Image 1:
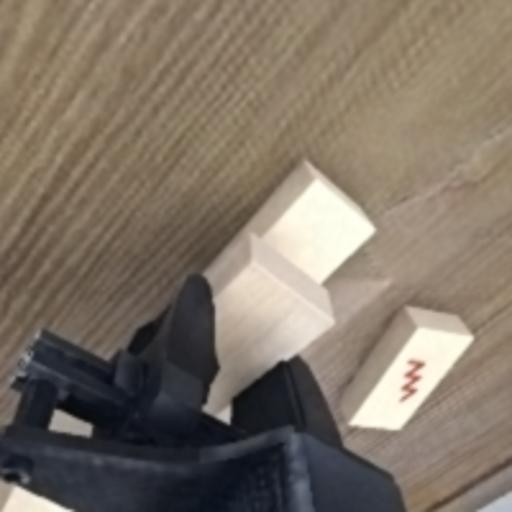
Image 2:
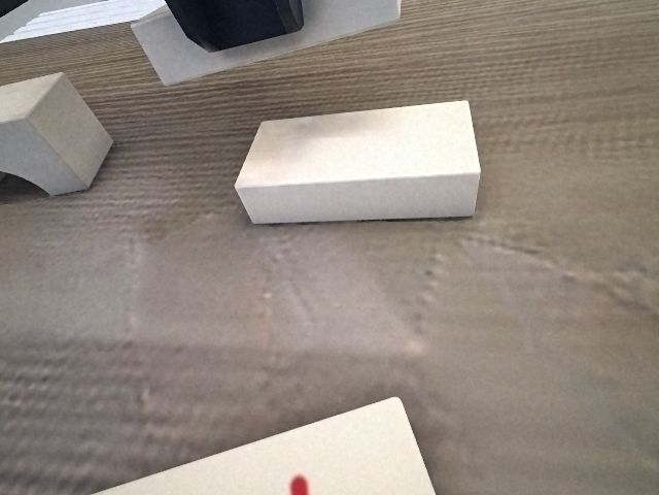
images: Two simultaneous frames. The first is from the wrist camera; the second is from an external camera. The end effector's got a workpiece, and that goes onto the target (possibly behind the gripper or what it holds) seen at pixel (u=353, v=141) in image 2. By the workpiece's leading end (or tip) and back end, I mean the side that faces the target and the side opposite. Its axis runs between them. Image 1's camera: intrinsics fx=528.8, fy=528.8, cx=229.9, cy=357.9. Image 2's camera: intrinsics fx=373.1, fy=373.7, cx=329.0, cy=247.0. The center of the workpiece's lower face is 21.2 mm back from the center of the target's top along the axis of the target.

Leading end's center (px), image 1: [221, 325]
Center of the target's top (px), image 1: [281, 274]
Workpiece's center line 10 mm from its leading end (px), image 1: [221, 348]
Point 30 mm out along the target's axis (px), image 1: [306, 332]
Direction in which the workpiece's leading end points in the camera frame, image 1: [-0.01, -0.70, 0.71]
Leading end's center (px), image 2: [284, 38]
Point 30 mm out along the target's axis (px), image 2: [333, 18]
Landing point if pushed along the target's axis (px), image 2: [304, 111]
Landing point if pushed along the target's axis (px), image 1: [211, 284]

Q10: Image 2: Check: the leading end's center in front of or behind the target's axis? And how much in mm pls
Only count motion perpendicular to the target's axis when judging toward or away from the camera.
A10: 21 mm behind

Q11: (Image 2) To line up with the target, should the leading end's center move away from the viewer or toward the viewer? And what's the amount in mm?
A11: 21 mm toward

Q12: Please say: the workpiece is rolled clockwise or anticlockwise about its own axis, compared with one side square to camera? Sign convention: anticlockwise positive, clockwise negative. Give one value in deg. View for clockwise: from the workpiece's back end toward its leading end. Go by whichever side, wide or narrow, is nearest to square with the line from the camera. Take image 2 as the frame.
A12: -18

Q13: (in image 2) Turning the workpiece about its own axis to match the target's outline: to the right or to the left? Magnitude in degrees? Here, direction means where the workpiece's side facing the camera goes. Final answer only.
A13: 0 deg

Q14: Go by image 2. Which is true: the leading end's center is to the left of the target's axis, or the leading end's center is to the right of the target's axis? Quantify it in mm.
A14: 12 mm left

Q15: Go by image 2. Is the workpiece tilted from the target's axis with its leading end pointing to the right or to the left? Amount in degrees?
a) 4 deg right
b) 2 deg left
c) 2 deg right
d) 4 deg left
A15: a

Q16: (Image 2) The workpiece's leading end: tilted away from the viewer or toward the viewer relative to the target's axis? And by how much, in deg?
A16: 8 deg toward

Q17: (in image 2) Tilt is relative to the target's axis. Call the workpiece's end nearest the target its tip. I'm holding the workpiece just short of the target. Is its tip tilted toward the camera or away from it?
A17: Toward the camera.
